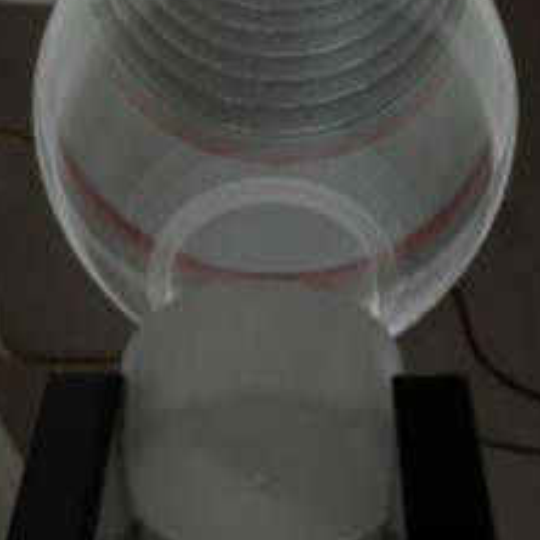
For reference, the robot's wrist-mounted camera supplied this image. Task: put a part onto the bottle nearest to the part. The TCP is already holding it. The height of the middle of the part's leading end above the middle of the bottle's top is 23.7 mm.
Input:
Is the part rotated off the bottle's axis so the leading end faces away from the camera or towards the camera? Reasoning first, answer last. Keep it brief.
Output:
Leading end at (263, 381)
10 mm back along its center line: (262, 461)
If it were straight, that would be at (260, 453)
The difference has a component of 8.7 px away from the camera
At about 7.66 px/mm, that's 8.7 / 7.66 = 1.1 mm
Its back end leans asin(1.1 / 10) = 6° that way, so its leading end points towards the camera
Answer: Towards

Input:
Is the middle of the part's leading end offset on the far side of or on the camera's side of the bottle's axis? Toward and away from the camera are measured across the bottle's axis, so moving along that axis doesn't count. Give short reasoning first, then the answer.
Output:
Leading end at (263, 381), bottle at (272, 290)
Gap along the axis ≈ 23.7 mm
Pushed straight on, it lands at (267, 239)
Its miss has a component of 51.0 px towards the camera
Scale that way ≈ 7.18 px/mm
Offset = 51.0 / 7.18 = 7.1 mm
Answer: Camera's side
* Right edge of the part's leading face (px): (403, 383)
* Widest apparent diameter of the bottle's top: 251 px
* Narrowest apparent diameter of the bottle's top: 200 px
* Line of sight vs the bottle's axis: 38°
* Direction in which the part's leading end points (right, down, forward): [-0.01, -0.77, 0.64]
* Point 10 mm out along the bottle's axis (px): (271, 346)
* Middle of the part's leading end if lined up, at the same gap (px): (269, 433)
